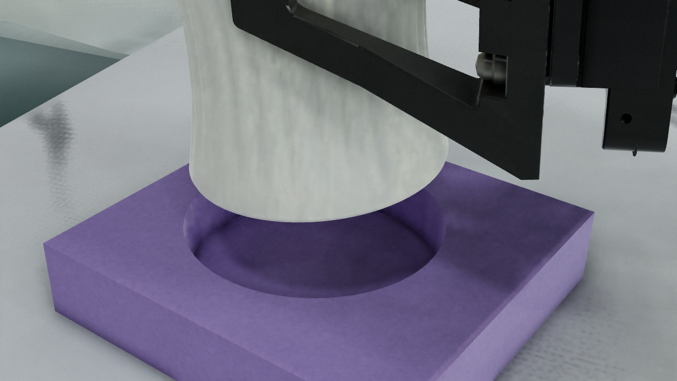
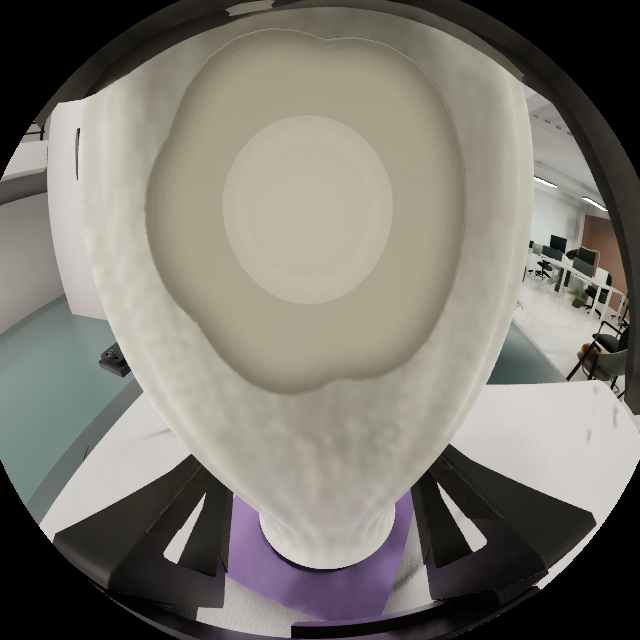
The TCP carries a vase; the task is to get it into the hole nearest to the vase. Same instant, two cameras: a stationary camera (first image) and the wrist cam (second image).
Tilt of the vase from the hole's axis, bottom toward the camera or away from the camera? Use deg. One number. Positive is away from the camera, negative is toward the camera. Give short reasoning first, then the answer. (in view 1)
Bottom at [318, 155]
20 mm back along its center line: [312, 95]
If it were straight, that would be at [318, 95]
The difference has a component of 0.2 px away from the camera
At about 1.44 px/mm, that's 0.2 / 1.44 = 0.1 mm
Its tail end leans asin(0.1 / 20) = 0° that way
So: 0
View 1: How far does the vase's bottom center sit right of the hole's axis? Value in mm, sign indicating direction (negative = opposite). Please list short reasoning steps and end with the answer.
Bottom at [318, 155], hole at [315, 218]
Gap along the axis ≈ 20.2 mm
Pushed straight in, it lands at [318, 211]
Its miss has a component of 3.4 px right
Scale that way ≈ 3.19 px/mm
Offset = 3.4 / 3.19 = 1.1 mm
So: 1.1
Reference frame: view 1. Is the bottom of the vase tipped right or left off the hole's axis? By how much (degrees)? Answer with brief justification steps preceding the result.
Bottom at [318, 155]
20 mm back along its center line: [312, 95]
If it were straight, that would be at [318, 95]
The difference has a component of 6.1 px left
At about 3.41 px/mm, that's 6.1 / 3.41 = 1.8 mm
Its tail end leans asin(1.8 / 20) = 5° that way, so its bottom points right
So: right, 5°
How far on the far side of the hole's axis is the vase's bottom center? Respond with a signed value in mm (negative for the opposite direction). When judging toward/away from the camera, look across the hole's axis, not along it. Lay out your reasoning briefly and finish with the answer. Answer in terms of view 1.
View 1: bottom at [318, 155], hole at [315, 218]
View 2: bottom at [326, 507], hole at [320, 516]
Let g be the gap along the axis, d the offset away from view 1's camera, and s the offset to the right in view 1
s ≈ 1.1 mm
In view 1 it looks 19.3 mm out along the axis: 0.84 g + 0.54 d = 19.3
In view 2 it looks 4.3 mm across the axis (right is positive): 0.99 d + 0.15 s = 4.3
Solving: g = 20.3 mm, d = 4.2 mm
So: 4.2
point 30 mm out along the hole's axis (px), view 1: [315, 132]
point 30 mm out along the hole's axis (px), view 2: [318, 503]
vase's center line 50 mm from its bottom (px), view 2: [323, 465]
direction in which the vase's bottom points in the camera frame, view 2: [0.05, 0.92, 0.39]
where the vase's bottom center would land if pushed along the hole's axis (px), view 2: [327, 516]
